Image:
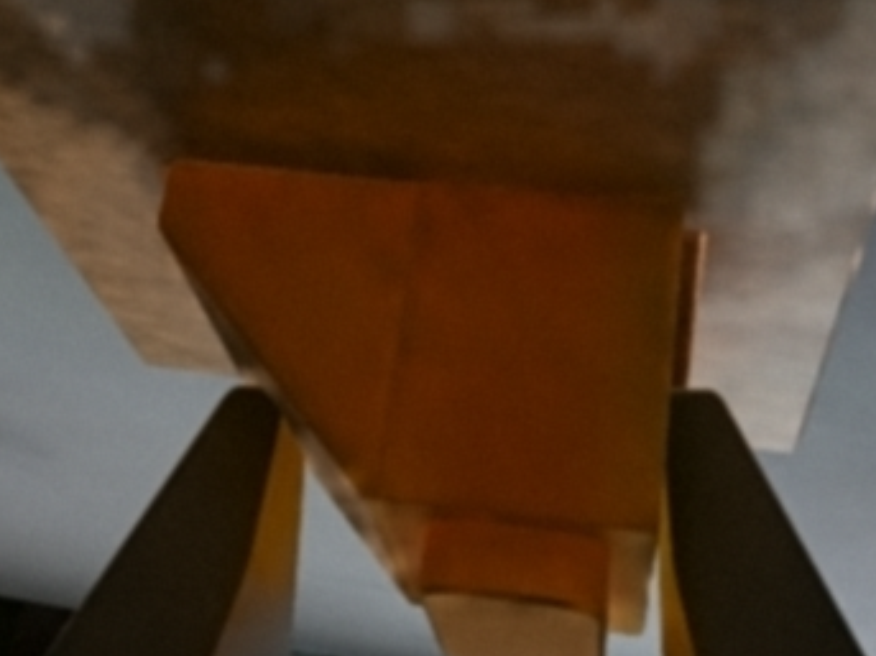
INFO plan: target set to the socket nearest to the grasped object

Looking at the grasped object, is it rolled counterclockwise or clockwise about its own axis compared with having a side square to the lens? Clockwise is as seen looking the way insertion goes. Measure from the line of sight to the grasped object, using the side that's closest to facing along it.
counterclockwise
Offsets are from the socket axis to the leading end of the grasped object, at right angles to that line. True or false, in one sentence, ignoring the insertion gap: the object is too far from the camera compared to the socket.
False, it is not too far from the camera.
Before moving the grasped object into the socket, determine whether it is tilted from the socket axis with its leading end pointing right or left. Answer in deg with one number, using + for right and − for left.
-1
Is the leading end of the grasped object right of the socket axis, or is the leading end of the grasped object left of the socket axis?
left
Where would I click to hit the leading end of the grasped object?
(440, 272)
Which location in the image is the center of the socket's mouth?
(445, 296)
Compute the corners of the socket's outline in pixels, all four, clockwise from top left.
(151, 164), (707, 229), (685, 405), (250, 346)
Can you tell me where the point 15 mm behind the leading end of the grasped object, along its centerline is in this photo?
(409, 492)
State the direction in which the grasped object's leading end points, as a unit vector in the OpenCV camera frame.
[0.14, -0.85, 0.50]
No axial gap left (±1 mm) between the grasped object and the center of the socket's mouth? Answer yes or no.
yes
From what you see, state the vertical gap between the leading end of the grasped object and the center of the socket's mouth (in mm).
0.8
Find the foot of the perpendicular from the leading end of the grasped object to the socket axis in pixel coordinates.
(443, 307)
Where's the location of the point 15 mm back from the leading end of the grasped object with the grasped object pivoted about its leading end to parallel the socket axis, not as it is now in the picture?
(403, 491)
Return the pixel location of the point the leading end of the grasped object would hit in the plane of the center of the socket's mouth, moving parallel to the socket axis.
(442, 261)
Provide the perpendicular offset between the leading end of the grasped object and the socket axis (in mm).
7.1
